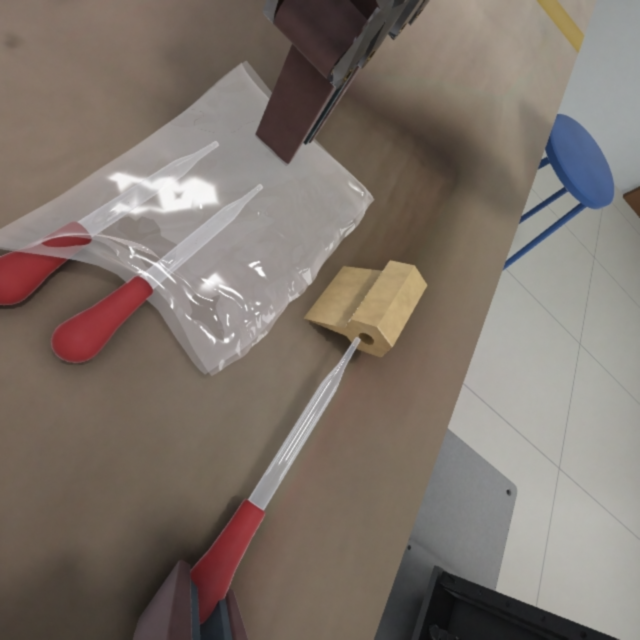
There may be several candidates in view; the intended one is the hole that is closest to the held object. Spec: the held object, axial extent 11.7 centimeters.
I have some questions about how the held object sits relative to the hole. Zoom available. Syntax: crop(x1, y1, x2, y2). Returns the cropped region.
crop(300, 310, 400, 410)
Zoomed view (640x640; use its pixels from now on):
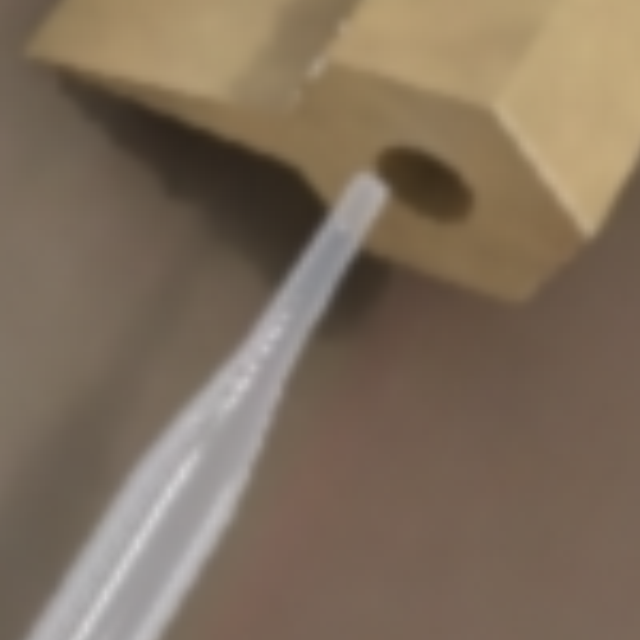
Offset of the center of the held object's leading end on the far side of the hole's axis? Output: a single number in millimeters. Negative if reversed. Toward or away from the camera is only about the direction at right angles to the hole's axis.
2
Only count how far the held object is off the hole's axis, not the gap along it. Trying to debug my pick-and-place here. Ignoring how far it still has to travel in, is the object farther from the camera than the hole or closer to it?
Farther
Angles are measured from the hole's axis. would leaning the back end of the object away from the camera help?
no
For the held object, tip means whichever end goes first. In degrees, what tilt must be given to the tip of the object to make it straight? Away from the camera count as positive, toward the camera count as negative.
+7°
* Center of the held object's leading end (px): [371, 185]
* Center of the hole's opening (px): [424, 184]
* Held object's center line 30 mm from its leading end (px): [151, 541]
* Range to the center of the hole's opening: 16.8 cm
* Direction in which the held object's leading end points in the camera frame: [0.52, -0.75, 0.40]
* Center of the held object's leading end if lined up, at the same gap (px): [418, 195]
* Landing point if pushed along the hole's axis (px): [377, 175]
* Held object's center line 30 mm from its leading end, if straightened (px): [156, 523]
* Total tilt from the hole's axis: 7°
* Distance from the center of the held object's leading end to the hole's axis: 4 mm
